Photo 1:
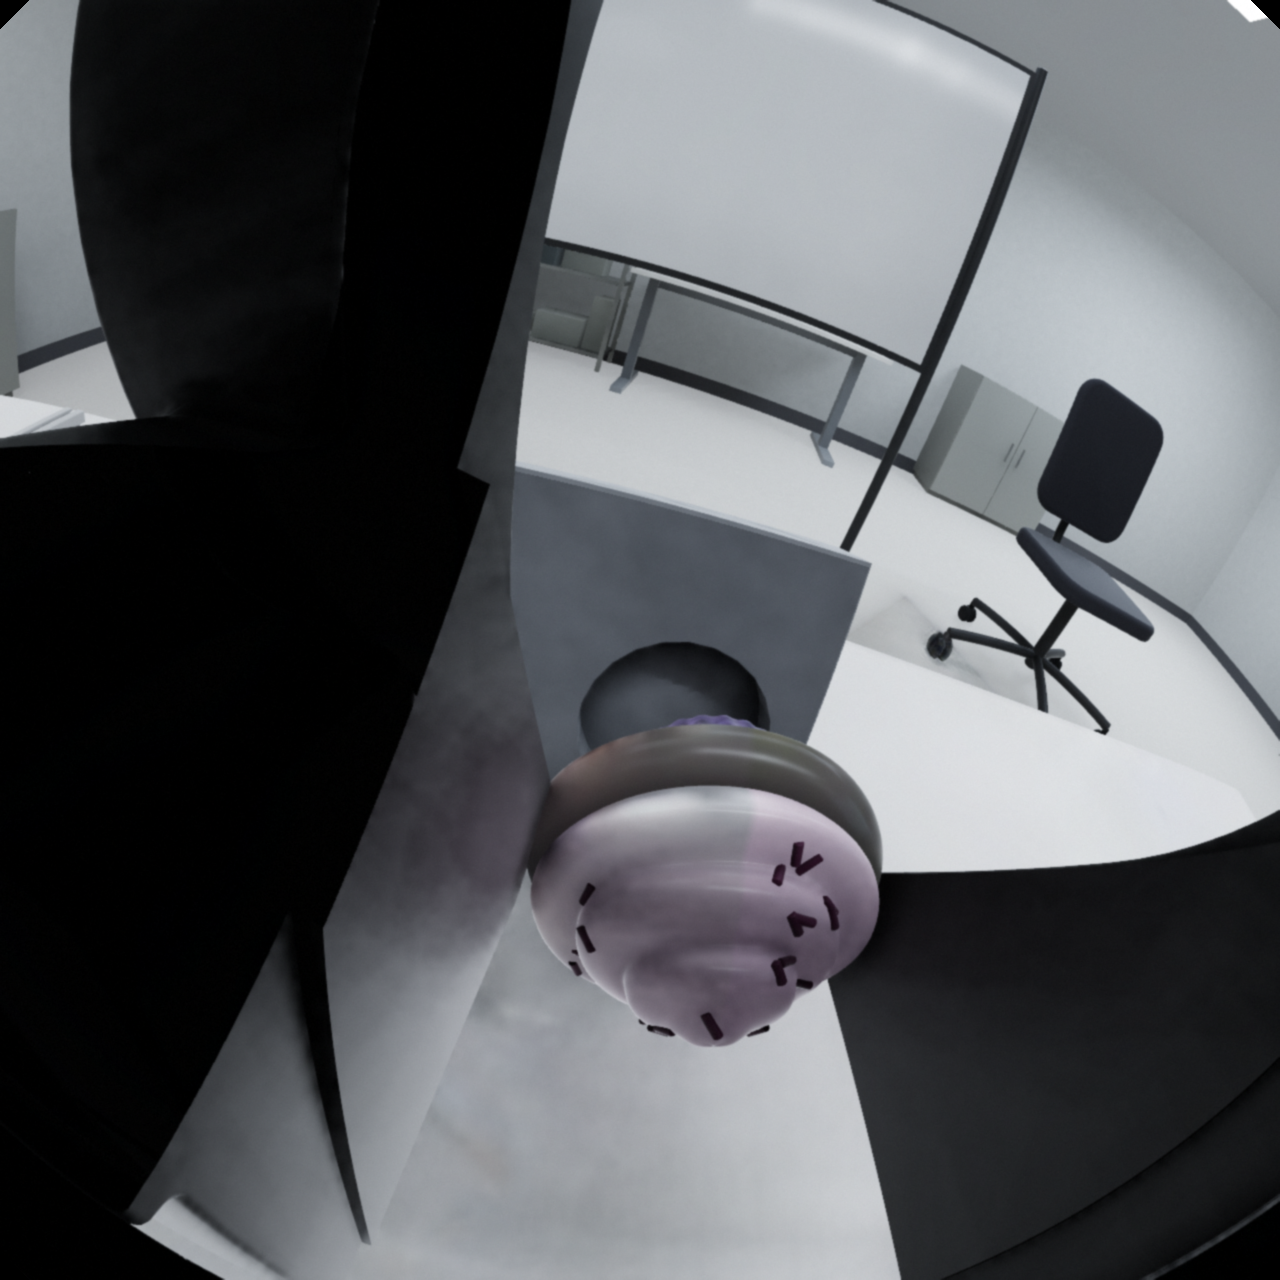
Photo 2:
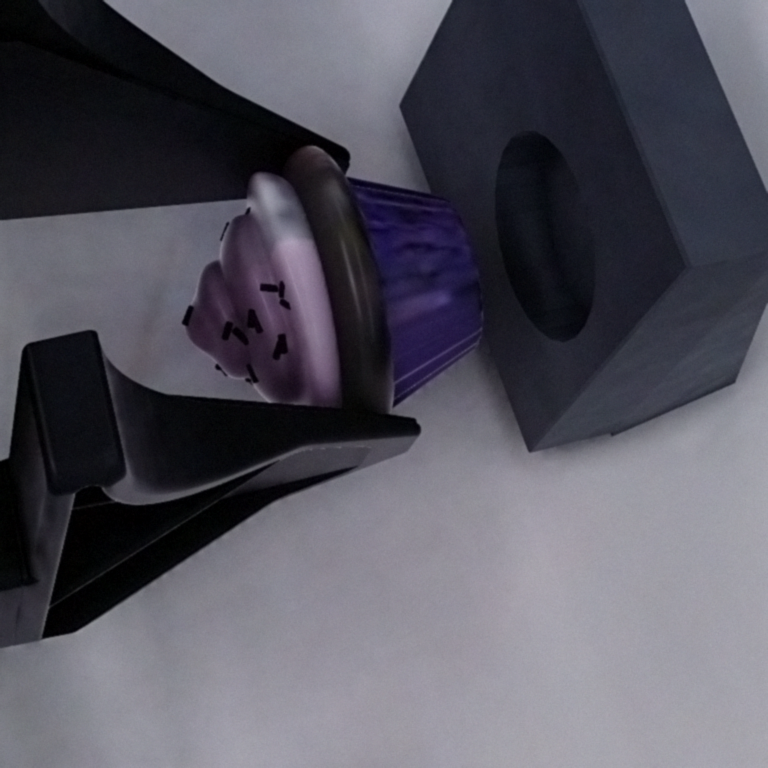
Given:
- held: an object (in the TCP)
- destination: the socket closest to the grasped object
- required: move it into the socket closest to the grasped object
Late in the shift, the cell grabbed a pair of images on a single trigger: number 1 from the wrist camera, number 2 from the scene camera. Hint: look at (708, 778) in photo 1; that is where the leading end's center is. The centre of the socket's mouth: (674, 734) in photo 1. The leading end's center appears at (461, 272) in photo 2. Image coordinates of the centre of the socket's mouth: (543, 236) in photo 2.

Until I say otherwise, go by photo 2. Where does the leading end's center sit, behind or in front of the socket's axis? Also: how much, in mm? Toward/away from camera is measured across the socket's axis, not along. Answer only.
In front, 3.4 mm
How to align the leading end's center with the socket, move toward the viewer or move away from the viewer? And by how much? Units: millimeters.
Away, 3.4 mm
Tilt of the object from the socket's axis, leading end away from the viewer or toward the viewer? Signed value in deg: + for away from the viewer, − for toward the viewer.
-10
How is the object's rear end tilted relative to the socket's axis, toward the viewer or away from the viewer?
Away
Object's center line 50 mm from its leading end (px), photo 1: (713, 1025)
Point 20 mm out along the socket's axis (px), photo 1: (682, 783)
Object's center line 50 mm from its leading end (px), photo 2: (201, 327)
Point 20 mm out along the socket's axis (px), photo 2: (449, 256)
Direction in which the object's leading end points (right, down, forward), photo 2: [0.96, -0.21, 0.18]
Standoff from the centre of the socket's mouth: 19.6 mm
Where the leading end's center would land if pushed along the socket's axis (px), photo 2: (554, 252)
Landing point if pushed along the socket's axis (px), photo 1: (696, 731)
